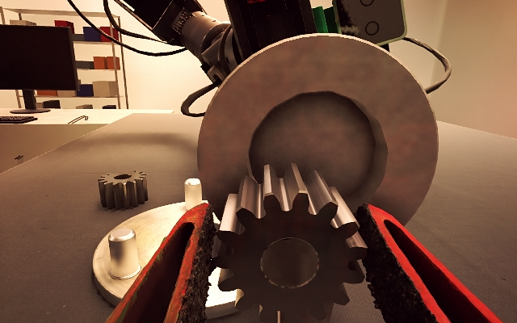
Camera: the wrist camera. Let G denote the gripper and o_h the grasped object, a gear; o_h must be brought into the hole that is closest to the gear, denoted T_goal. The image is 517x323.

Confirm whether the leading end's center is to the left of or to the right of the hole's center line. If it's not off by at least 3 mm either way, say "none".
Left
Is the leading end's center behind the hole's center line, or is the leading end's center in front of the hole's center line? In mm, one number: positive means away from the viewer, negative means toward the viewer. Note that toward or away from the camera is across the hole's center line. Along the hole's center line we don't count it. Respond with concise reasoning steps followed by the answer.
Leading end at [283, 220], hole at [316, 162]
Gap along the axis ≈ 3.4 mm
Pushed straight in, it lands at [282, 216]
Its miss has a component of 41.5 px away from the viewer
Scale that way ≈ 2.66 px/mm
Offset = 41.5 / 2.66 = 15.6 mm
Answer: 15.6
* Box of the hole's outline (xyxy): [247, 91, 386, 225]
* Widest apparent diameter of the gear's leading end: 121 px
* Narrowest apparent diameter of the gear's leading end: 109 px
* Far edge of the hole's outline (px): [334, 222]
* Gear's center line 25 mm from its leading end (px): [289, 263]
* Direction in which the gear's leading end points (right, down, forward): [0.01, -0.28, 0.96]
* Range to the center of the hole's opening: 10.6 cm
